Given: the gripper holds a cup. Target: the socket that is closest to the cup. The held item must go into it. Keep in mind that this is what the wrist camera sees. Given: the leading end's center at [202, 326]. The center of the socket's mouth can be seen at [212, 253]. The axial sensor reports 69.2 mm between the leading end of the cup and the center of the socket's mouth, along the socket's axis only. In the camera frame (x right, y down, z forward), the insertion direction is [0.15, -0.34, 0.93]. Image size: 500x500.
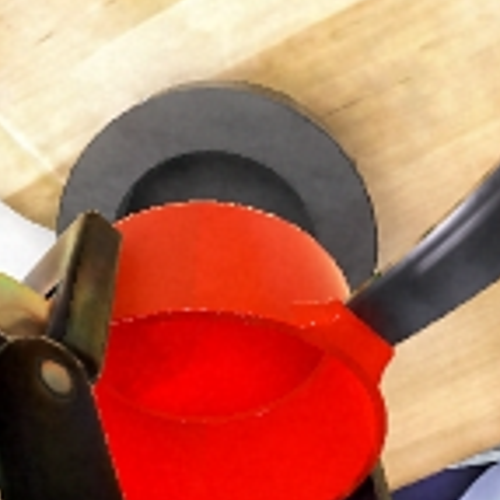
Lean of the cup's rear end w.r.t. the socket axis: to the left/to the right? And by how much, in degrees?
10° right
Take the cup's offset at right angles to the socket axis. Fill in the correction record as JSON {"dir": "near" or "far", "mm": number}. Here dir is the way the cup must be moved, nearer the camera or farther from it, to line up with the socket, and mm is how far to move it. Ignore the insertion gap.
{"dir": "far", "mm": 13.6}
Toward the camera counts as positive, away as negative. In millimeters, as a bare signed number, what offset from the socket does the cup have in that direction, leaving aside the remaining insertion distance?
13.6
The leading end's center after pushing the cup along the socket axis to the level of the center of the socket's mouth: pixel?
[233, 216]
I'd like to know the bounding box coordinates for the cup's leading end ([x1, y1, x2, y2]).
[56, 198, 349, 421]
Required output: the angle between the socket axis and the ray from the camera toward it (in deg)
23
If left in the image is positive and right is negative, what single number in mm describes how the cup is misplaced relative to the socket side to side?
-2.9 mm
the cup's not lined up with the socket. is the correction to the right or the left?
to the left
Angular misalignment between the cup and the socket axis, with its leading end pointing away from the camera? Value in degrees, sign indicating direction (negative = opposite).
-11
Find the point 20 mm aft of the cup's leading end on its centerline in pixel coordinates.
[201, 400]
